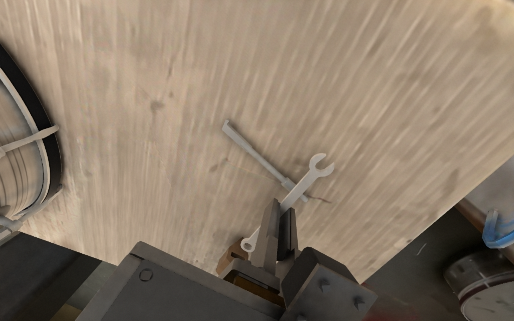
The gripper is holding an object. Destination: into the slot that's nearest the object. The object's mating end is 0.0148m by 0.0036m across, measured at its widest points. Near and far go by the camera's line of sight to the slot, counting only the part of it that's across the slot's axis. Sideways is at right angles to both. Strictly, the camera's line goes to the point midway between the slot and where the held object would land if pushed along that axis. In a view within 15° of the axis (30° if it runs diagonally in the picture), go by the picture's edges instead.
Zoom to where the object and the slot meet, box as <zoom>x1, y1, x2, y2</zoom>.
<zoom>190, 200, 290, 300</zoom>
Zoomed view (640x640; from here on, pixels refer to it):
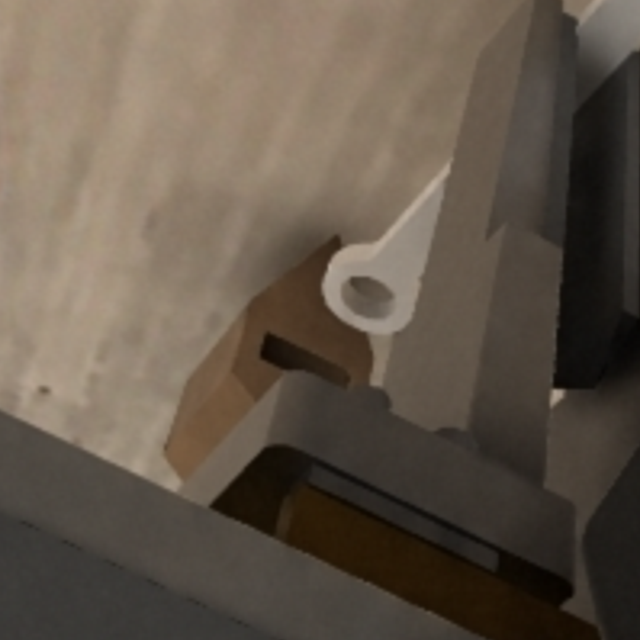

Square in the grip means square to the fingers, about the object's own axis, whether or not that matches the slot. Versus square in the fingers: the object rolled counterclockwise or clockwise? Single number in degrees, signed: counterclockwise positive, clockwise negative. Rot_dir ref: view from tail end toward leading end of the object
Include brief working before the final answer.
Across its leading end, its midline runs from (325, 298) to (373, 328)
Square in the fingers, that would run from (325, 301) to (373, 325)
So it's rolled about 7° clockwise
Final answer: -7

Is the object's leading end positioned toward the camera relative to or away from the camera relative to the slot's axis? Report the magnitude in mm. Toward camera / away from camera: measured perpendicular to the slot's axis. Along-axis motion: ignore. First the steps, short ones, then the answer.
Leading end at (349, 313), slot at (305, 364)
Gap along the axis ≈ 19.6 mm
Pushed straight in, it lands at (295, 375)
Its miss has a component of 14.9 px toward the camera
Scale that way ≈ 5.17 px/mm
Offset = 14.9 / 5.17 = 2.9 mm
Final answer: 2.9 mm toward

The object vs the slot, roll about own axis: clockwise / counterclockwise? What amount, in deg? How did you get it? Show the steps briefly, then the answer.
Across its leading end, its midline runs from (325, 298) to (373, 328)
Matched to the slot, that would run from (325, 301) to (373, 325)
So it's rolled about 7° clockwise
Final answer: 7° clockwise

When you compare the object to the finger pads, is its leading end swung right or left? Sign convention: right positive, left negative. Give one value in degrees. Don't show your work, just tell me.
0

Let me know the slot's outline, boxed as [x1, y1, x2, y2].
[258, 330, 351, 399]

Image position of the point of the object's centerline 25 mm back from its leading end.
(427, 227)

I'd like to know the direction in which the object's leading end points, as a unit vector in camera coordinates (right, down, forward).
[-0.49, 0.72, 0.49]

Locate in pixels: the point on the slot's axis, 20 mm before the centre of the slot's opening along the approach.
(360, 301)

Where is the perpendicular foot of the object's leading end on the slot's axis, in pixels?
(359, 302)

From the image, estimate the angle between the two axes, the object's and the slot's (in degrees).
1
